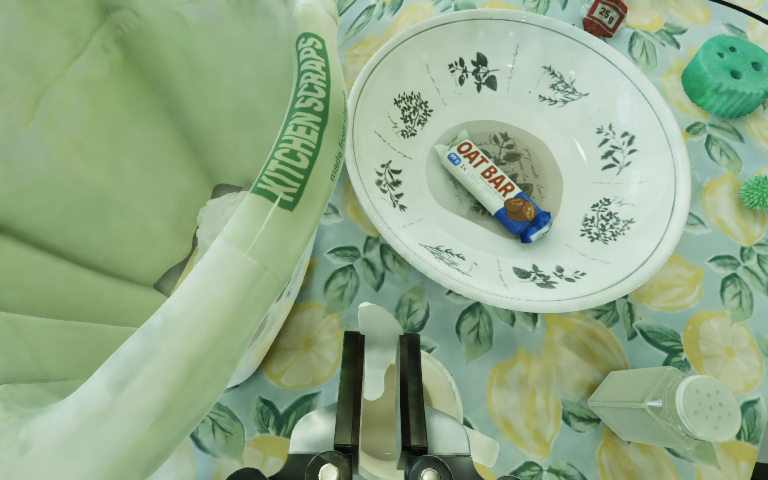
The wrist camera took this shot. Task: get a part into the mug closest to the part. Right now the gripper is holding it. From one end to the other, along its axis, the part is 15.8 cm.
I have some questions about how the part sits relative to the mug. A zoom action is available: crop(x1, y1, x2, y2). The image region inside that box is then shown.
crop(230, 150, 560, 480)
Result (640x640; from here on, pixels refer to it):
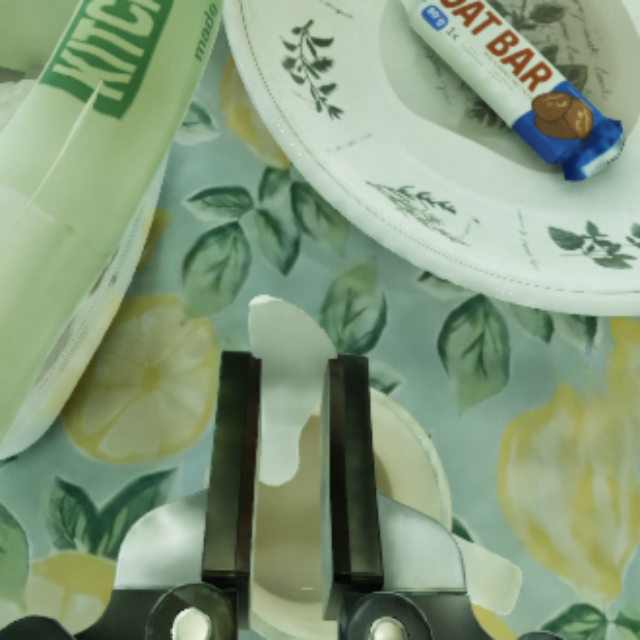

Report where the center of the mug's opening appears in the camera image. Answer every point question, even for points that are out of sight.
(327, 507)

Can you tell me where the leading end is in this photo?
(273, 482)

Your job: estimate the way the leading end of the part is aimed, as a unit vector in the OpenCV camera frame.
[-0.05, 0.51, 0.86]

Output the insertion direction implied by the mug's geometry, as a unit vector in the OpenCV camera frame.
[-0.05, 0.38, 0.92]

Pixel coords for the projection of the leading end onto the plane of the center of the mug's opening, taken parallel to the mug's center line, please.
(273, 482)

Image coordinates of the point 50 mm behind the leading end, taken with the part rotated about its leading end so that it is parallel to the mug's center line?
(277, 479)

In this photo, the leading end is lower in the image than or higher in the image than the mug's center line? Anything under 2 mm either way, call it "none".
higher

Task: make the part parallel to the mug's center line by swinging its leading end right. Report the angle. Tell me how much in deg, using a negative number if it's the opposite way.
0

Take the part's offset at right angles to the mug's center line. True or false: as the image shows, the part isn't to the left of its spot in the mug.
False

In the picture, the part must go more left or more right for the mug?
More right

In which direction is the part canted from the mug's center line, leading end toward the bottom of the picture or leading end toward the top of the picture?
down

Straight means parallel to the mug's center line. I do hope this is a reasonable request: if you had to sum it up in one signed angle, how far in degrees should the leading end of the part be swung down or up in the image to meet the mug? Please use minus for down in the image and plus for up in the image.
+8°
